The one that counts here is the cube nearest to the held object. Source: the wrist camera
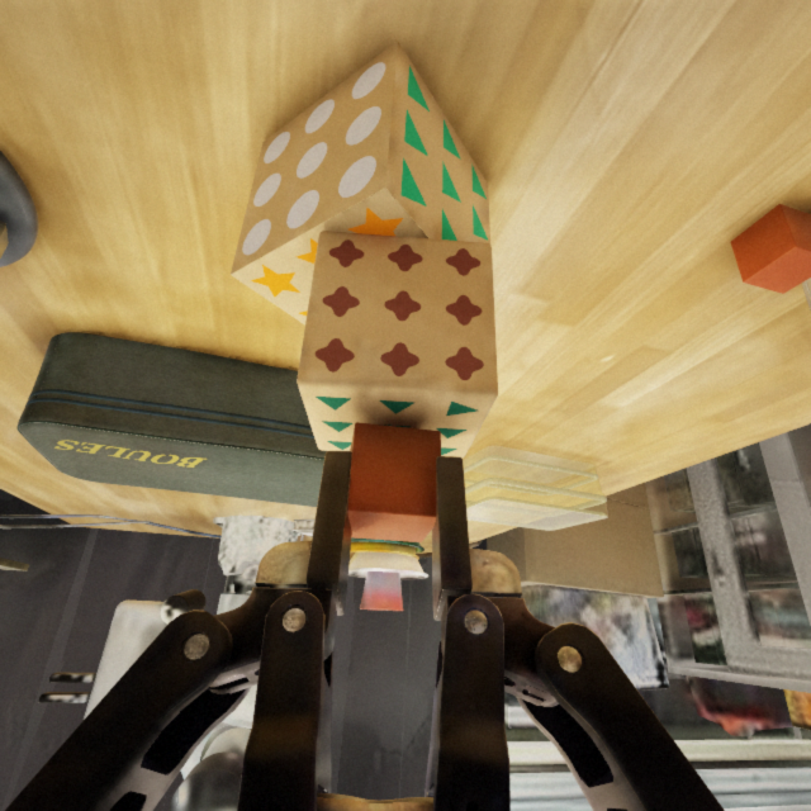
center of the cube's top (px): (394, 428)
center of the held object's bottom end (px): (391, 445)
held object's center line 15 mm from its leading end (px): (389, 492)
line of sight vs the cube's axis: 68 degrees
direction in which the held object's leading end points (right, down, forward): [0.02, -0.86, 0.51]
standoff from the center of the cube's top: 6.0 mm
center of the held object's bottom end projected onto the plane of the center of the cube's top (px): (392, 427)
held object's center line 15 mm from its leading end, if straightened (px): (388, 493)
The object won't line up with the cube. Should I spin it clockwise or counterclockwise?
Spin it 7° counterclockwise.
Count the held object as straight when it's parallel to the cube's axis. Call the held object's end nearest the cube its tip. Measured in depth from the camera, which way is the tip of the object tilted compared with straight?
Away from the camera
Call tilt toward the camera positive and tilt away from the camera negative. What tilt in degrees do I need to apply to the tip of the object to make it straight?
+6°
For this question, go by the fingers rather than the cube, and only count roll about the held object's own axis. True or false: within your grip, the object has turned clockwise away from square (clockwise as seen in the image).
True
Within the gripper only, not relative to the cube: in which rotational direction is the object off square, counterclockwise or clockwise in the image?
Clockwise
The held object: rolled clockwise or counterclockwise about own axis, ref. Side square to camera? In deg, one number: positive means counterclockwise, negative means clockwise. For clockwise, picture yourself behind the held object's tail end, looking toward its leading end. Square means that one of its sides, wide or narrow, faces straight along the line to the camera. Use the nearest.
-8
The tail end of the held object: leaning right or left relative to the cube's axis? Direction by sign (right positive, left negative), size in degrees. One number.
1
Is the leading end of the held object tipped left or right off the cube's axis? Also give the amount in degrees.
1 degree left
